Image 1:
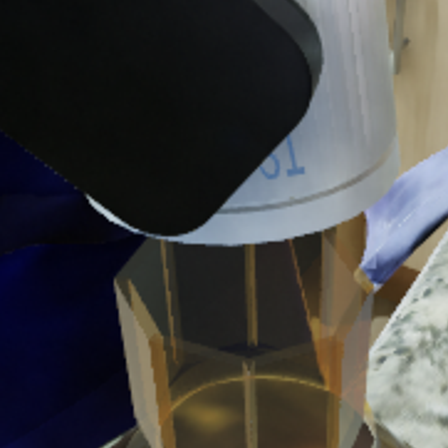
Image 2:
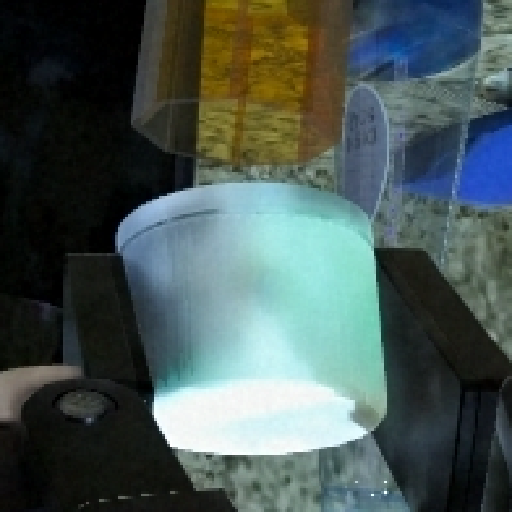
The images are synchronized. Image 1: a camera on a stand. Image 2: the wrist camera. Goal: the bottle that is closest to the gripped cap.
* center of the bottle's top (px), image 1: (248, 281)
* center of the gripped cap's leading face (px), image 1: (246, 164)
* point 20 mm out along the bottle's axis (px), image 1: (242, 119)
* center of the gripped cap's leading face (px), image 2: (241, 234)
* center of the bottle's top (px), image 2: (233, 133)
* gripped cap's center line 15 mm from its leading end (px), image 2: (245, 347)
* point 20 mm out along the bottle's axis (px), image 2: (217, 283)
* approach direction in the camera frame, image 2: [0.15, -0.95, 0.26]
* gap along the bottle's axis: 13.4 mm
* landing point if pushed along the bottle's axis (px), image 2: (251, 135)
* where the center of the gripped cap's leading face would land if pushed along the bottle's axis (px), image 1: (249, 268)

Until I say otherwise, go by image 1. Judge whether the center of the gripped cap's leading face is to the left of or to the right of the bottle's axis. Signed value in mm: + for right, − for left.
0.2

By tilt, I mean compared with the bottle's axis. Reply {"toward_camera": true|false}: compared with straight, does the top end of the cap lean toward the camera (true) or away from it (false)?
{"toward_camera": false}

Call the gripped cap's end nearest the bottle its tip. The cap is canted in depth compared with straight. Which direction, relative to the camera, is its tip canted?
Toward the camera

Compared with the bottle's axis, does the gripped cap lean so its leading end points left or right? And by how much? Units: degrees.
8.2° right

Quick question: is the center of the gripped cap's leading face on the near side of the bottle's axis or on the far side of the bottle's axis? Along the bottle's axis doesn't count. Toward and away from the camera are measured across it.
far side

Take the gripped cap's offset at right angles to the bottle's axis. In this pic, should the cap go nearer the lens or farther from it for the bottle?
Nearer

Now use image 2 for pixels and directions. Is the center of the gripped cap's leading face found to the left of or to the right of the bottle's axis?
right

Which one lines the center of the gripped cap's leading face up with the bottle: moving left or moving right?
left
